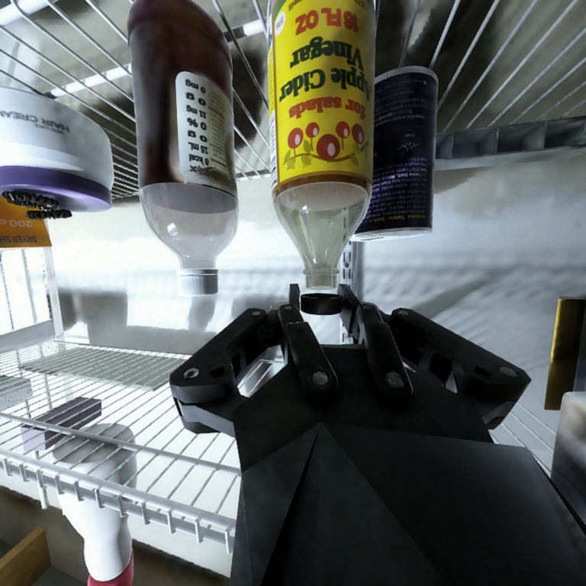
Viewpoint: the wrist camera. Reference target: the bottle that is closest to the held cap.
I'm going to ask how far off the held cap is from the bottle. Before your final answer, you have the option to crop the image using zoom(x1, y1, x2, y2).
zoom(290, 240, 390, 340)
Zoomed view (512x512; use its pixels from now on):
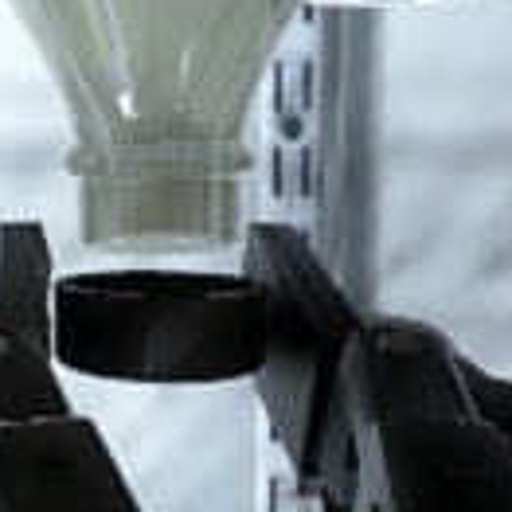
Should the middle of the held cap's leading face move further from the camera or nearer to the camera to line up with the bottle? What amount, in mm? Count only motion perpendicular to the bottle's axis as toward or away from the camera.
Unclear from this view: somewhere between 0.0 mm and 25.0 mm further. I'd look again from closer, or from another side.
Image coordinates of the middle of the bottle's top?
[158, 246]
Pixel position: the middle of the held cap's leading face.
[160, 282]
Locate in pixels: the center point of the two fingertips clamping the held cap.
[141, 275]
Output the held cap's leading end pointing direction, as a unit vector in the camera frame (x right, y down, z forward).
[0.00, -0.99, -0.12]
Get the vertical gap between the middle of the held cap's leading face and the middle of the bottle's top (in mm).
4.1 mm
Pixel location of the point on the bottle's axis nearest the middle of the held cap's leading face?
[158, 274]
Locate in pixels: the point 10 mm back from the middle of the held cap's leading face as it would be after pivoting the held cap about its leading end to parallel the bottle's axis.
[160, 351]
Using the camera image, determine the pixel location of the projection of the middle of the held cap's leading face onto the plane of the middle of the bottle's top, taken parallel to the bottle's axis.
[160, 253]
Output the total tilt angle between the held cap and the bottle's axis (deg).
1°
